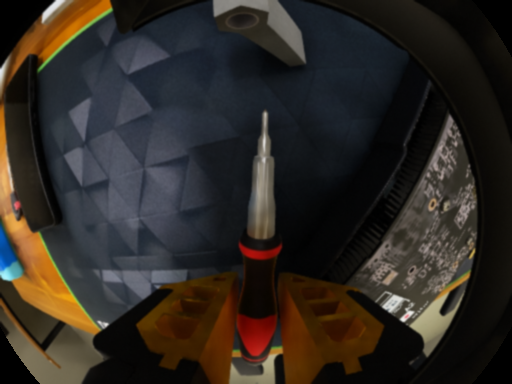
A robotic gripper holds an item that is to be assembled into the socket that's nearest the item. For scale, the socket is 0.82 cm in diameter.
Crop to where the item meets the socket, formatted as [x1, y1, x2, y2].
[170, 0, 410, 240]
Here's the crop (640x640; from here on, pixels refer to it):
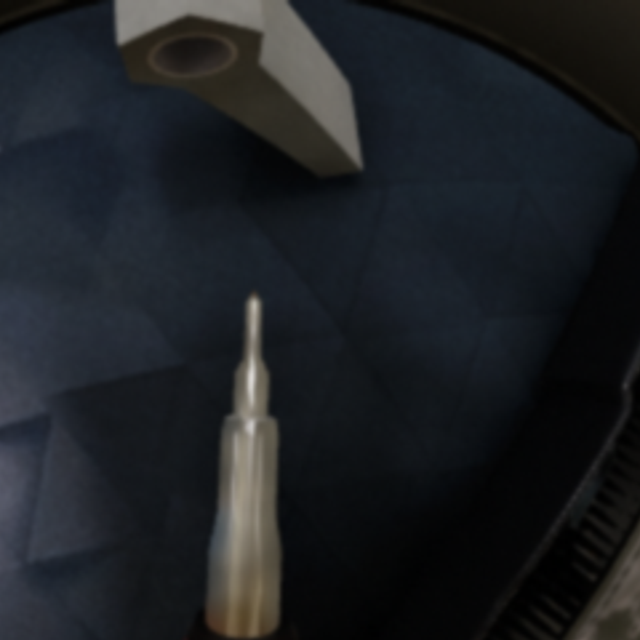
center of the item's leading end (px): x=254, y=291
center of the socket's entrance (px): x=192, y=56
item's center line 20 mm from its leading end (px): x=248, y=457
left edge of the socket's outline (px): x=153, y=61
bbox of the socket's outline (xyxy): [153, 36, 231, 74]
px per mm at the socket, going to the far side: 4.6
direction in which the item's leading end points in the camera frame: [0.03, -0.96, -0.27]
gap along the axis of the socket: 26 mm
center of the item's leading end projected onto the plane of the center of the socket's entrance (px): x=234, y=98
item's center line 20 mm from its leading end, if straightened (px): x=268, y=456
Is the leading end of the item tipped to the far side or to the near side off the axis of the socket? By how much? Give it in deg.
1 deg to the far side
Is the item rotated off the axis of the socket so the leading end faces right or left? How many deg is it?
7 deg right
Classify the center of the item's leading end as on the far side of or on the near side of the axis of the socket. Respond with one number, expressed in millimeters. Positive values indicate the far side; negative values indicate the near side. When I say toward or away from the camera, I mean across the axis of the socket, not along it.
11
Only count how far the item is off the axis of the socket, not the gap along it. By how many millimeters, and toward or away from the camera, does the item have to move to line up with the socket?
11 mm toward the camera.
